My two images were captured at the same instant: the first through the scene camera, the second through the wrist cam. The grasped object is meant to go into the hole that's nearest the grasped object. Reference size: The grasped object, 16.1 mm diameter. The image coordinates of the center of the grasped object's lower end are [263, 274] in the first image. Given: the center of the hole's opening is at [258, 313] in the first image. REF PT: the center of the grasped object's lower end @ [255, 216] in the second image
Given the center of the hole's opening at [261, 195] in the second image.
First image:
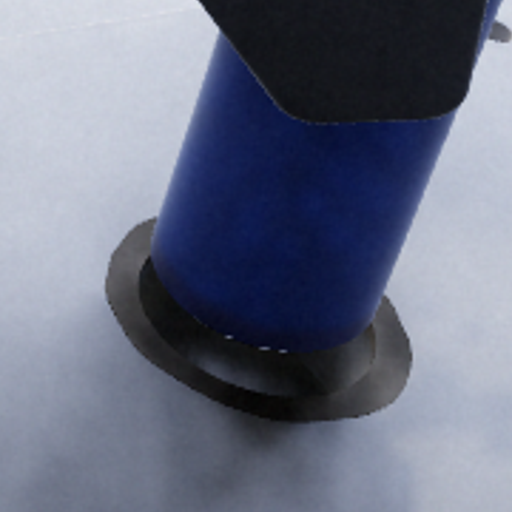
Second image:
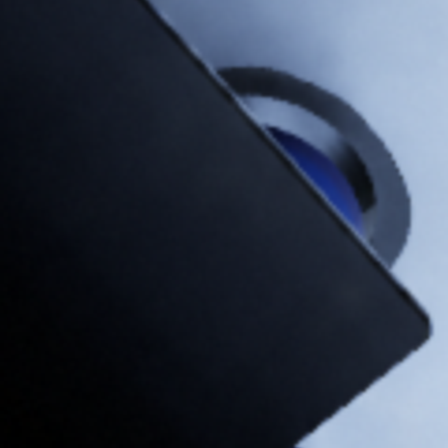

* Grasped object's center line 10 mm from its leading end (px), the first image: [304, 163]
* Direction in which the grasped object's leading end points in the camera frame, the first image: [-0.28, 0.71, 0.64]
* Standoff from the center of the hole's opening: 3.2 mm
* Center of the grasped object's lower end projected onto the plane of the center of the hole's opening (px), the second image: [266, 191]
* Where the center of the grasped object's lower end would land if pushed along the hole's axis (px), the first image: [249, 310]
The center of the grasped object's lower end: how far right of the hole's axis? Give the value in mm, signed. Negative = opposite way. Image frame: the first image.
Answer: -0.6
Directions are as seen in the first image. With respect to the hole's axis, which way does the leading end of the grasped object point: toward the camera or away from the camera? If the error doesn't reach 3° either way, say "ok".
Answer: Away
